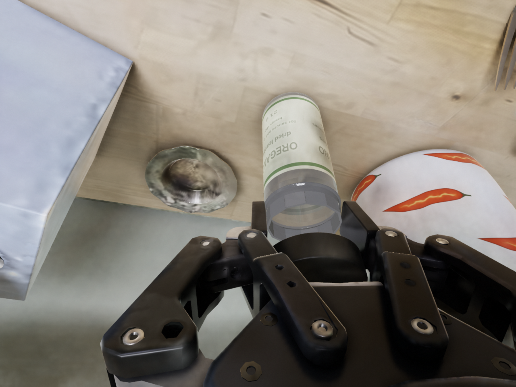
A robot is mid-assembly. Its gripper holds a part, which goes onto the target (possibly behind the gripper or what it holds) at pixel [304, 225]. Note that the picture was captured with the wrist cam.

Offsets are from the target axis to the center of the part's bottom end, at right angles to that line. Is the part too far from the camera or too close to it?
Too close to the camera, by 5.9 mm.
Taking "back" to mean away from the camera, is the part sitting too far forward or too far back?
too far forward
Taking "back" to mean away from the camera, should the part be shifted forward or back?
back
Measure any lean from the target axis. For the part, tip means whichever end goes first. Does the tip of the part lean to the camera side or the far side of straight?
It leans to the far side, by 7°.
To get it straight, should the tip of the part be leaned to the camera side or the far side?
Lean it 7° to the camera side.
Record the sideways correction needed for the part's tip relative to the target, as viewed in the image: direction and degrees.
Right, 2°
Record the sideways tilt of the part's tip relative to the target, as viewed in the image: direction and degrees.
Left, 2°
